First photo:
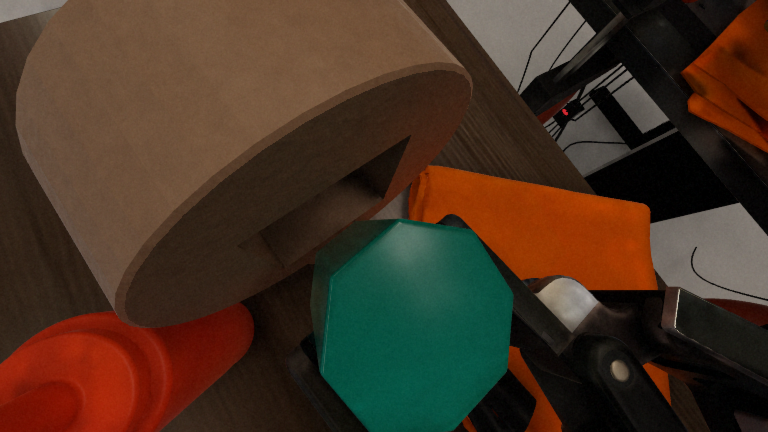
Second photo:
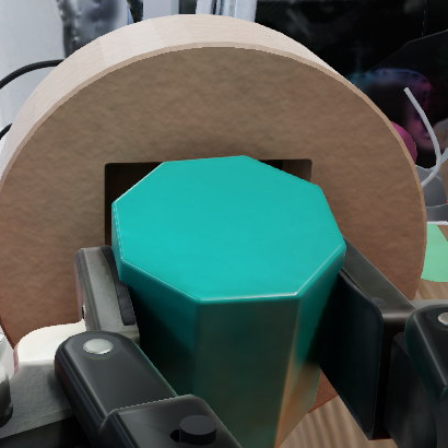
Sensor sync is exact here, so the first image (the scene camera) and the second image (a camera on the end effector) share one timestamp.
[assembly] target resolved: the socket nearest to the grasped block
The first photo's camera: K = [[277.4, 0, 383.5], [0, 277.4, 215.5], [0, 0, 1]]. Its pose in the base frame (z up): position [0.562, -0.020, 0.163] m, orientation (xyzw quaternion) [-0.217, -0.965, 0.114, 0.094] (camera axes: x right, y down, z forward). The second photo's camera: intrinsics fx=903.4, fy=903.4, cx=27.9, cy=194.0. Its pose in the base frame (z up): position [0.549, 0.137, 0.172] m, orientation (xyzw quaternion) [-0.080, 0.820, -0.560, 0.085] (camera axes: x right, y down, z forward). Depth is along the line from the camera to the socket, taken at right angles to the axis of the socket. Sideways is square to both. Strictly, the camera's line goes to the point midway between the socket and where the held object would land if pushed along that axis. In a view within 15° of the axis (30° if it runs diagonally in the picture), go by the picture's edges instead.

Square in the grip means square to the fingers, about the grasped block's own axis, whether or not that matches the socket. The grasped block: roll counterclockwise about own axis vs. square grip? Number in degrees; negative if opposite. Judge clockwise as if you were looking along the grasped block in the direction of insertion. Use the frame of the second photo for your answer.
0
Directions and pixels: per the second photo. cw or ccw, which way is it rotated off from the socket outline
ccw
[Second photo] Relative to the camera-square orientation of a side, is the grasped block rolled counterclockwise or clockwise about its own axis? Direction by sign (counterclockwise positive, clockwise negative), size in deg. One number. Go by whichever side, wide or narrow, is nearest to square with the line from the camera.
-16
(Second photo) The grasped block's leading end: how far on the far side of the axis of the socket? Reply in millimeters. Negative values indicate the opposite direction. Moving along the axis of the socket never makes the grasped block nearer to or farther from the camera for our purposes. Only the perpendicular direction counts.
-9
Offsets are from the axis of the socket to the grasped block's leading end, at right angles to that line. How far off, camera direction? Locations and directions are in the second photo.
9 mm too close to the camera.
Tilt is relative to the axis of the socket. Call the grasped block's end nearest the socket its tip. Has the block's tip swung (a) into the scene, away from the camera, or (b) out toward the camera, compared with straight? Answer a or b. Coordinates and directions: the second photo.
b
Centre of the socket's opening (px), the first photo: (335, 214)
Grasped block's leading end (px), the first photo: (346, 239)
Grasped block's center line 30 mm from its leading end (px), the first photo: (419, 330)
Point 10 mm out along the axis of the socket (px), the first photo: (357, 243)
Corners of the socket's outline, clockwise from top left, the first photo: (235, 246), (412, 133), (383, 199), (284, 268)
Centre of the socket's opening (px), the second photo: (203, 260)
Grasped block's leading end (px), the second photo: (198, 238)
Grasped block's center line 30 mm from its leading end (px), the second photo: (233, 351)
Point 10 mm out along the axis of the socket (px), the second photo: (211, 281)
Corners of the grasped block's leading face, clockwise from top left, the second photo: (154, 160), (253, 153), (236, 307), (149, 314)
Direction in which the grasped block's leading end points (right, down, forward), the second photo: [-0.05, -0.60, 0.80]
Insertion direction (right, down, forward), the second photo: [0.03, -0.36, 0.93]
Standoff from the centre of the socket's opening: 9 mm
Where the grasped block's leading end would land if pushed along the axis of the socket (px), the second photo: (191, 221)
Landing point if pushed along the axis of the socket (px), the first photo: (325, 211)
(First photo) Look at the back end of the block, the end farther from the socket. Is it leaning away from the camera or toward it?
Away
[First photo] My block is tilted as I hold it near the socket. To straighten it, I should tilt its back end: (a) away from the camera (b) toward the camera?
b
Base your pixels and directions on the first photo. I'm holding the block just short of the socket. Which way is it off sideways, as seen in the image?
Left.
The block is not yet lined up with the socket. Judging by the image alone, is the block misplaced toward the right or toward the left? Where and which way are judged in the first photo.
Toward the left
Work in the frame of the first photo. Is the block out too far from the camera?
No
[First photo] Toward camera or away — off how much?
9 mm toward the camera.
